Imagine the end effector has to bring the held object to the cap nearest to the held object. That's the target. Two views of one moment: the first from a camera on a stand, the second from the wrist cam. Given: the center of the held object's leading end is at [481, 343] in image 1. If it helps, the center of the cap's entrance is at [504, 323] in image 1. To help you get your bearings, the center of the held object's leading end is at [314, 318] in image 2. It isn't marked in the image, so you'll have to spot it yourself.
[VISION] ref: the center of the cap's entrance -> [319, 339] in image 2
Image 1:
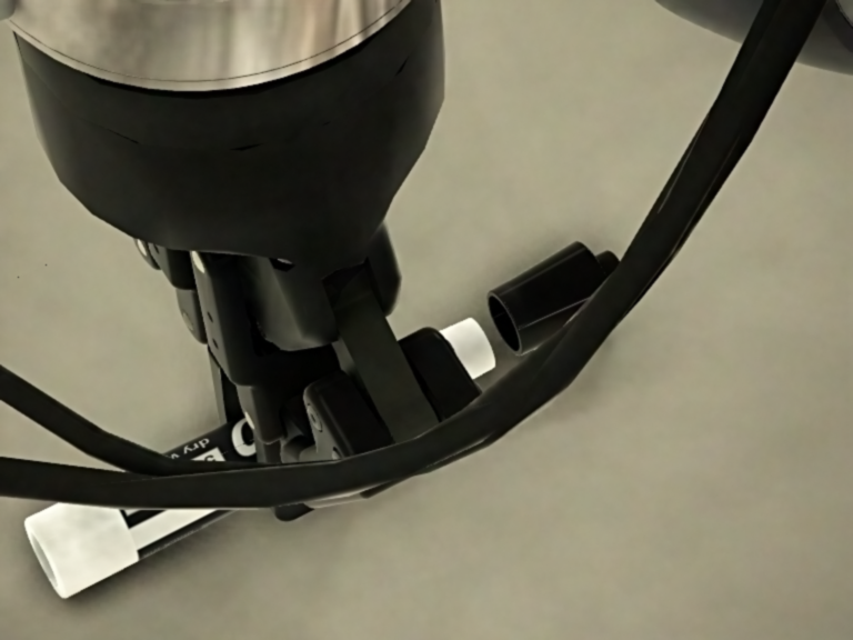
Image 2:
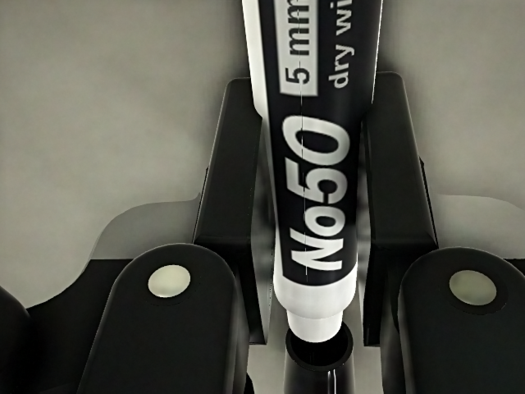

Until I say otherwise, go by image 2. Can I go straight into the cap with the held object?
No. Shift the held object 1.0 mm right and 1.5 mm to the near side. Then slide it straight in.
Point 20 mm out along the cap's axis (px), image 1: [423, 363]
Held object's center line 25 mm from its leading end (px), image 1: [380, 392]
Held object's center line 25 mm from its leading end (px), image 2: [313, 244]
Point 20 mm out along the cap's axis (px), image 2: [319, 287]
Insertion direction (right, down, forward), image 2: [0.08, 0.73, 0.68]
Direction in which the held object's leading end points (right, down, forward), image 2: [0.08, 0.73, 0.68]
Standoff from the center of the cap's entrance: 6.3 mm
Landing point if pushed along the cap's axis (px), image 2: [314, 333]
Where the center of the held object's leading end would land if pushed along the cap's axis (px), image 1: [506, 330]
